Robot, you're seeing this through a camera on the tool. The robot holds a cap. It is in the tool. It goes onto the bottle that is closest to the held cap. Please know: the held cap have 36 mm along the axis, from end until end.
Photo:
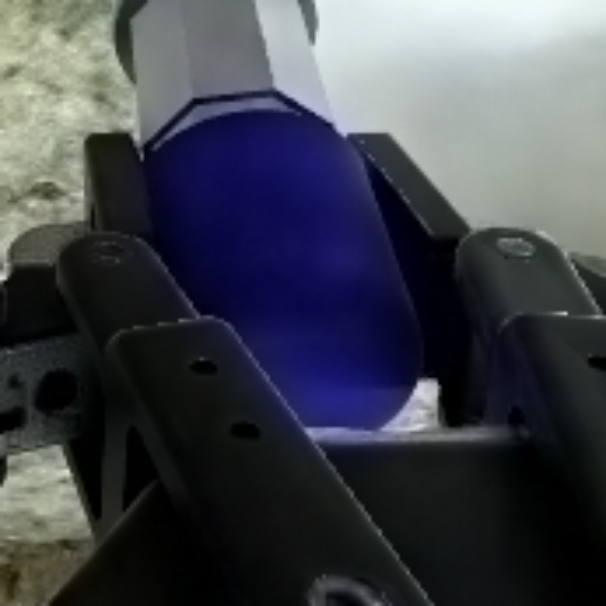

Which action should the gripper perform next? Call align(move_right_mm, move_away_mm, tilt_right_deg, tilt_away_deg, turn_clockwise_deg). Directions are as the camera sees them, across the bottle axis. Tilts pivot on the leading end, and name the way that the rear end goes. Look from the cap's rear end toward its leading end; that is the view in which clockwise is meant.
align(0.0, -4.7, -1, 1, 0)
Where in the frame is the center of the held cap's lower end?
(246, 201)
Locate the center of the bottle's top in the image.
(239, 166)
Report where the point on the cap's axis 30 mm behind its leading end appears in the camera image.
(283, 364)
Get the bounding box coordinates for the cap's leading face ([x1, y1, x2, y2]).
[127, 109, 366, 282]
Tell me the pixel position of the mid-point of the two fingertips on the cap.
(231, 187)
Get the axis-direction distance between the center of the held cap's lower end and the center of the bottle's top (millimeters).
3.0 mm
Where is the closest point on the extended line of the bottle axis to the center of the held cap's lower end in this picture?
(241, 179)
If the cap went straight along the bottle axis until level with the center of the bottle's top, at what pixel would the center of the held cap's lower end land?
(243, 188)
